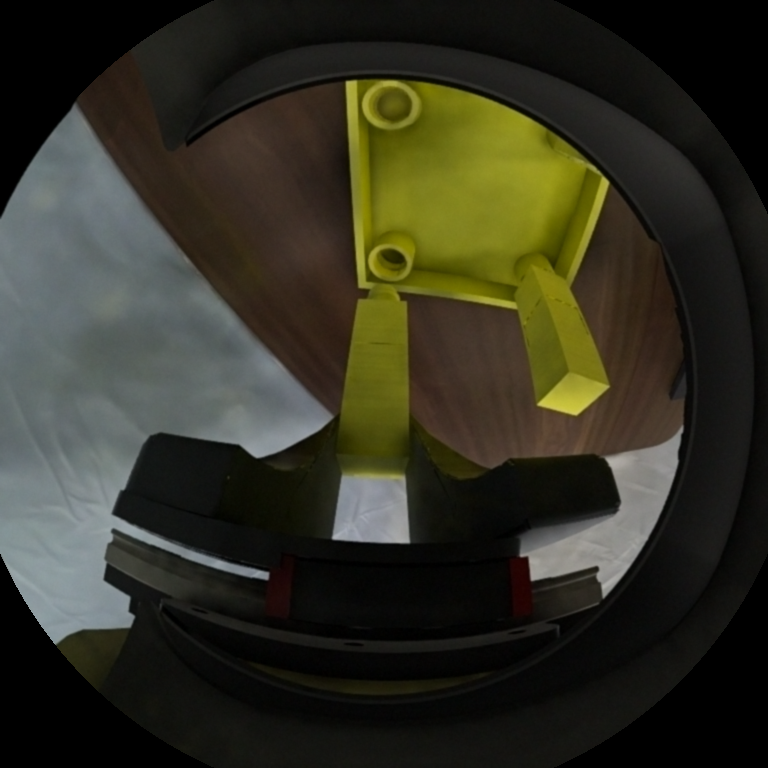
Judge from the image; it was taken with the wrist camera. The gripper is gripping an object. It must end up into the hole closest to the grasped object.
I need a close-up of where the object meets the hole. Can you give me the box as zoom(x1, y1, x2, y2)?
zoom(290, 240, 460, 410)
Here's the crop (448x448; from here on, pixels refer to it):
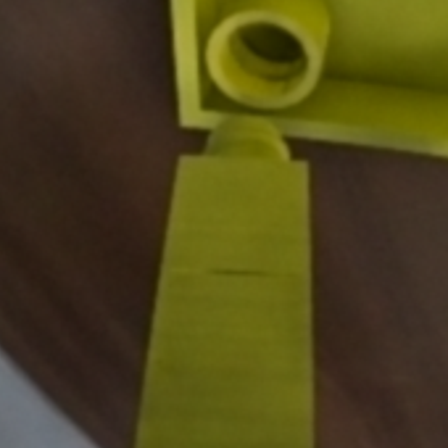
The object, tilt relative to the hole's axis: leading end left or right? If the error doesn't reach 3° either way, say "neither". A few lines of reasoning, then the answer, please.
Leading end at x=245, y=144
50 mm back along its center line: x=236, y=278
If it were straight, that would be at x=205, y=273
The difference has a component of 31.2 px right
At about 4.47 px/mm, that's 31.2 / 4.47 = 7.0 mm
Its tail end leans asin(7.0 / 50) = 8° that way, so its leading end points left
Answer: left
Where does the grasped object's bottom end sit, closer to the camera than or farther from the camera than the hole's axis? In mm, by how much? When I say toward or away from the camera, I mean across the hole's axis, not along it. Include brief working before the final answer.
Leading end at x=245, y=144, hole at x=263, y=61
Gap along the axis ≈ 19.8 mm
Pushed straight in, it lands at x=257, y=106
Its miss has a component of 44.6 px farther from the camera
Scale that way ≈ 2.93 px/mm
Offset = 44.6 / 2.93 = 15.2 mm
Answer: farther, 15.2 mm
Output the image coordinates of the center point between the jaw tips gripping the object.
x=226, y=447
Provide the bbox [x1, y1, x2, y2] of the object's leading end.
[207, 113, 283, 174]
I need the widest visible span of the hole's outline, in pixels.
90 px
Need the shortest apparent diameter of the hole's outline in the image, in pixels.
75 px
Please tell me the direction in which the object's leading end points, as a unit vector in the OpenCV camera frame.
[0.04, -0.81, 0.58]
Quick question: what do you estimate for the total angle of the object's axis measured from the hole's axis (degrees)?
8°
